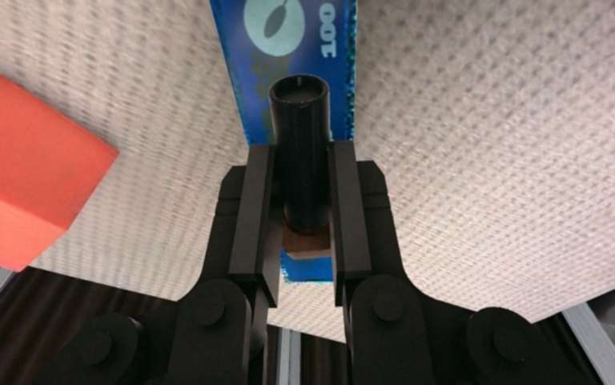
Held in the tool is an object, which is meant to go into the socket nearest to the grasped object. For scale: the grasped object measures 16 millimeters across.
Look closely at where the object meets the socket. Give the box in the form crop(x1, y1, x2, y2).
crop(230, 60, 470, 300)
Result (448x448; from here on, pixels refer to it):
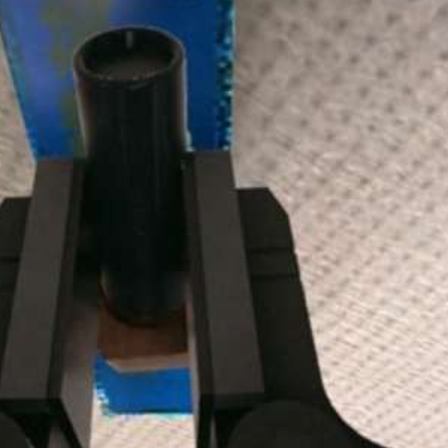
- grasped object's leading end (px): (147, 281)
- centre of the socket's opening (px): (146, 276)
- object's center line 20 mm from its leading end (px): (140, 197)
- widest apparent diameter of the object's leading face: 90 px
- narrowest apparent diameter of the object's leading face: 70 px
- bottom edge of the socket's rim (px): (147, 329)
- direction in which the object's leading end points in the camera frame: [0.06, 0.67, 0.74]
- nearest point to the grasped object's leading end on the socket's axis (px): (145, 269)
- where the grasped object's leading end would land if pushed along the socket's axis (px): (148, 287)
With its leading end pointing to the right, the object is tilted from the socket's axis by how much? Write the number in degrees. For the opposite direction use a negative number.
1
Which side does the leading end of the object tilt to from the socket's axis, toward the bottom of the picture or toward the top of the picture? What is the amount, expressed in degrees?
27° down
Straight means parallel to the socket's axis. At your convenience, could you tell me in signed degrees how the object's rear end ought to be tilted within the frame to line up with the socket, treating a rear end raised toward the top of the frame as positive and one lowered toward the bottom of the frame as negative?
-27°
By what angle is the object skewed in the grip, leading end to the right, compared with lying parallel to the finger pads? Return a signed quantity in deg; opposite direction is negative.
0
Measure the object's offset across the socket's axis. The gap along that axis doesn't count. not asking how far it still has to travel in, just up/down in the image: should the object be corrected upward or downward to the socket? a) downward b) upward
b
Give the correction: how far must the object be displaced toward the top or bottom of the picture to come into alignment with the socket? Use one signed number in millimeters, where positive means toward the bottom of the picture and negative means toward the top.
-2.0 mm
